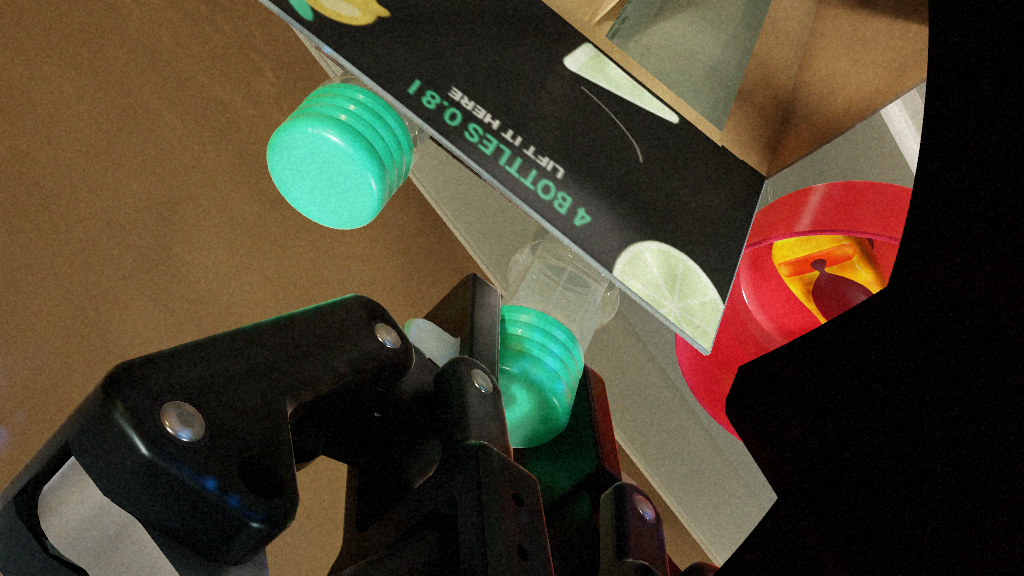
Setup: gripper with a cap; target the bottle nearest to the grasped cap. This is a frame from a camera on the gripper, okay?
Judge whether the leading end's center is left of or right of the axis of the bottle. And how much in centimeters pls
0.16 cm left
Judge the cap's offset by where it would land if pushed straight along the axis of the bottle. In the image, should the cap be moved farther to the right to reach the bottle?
Yes
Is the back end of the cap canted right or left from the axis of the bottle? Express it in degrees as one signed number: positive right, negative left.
+7
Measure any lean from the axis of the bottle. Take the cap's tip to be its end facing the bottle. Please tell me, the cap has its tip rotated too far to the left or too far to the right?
Too far to the left.
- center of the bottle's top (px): [537, 336]
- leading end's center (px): [523, 347]
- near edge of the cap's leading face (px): [542, 308]
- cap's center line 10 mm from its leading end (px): [511, 383]
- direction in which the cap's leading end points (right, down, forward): [0.25, -0.68, 0.69]
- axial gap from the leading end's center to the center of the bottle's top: 0.41 cm
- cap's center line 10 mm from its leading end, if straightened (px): [505, 382]
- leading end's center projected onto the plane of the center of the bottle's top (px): [530, 334]
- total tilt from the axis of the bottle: 7°
